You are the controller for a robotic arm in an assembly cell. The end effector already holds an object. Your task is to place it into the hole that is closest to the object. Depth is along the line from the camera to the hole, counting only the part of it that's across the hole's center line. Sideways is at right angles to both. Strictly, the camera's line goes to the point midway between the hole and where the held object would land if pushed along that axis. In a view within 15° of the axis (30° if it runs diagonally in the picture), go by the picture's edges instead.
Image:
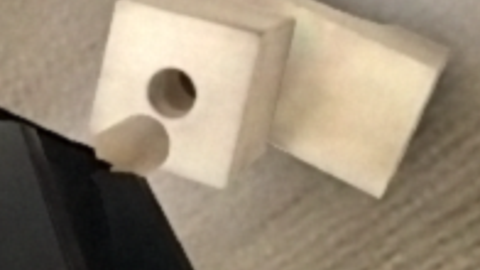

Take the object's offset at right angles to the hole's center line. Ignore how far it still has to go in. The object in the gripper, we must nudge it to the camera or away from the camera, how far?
Away from the camera, 3.6 mm.
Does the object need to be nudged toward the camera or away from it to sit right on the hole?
Away from it
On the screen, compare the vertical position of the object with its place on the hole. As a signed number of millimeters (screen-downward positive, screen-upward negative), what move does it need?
-4.8 mm
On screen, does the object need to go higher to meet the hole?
Yes
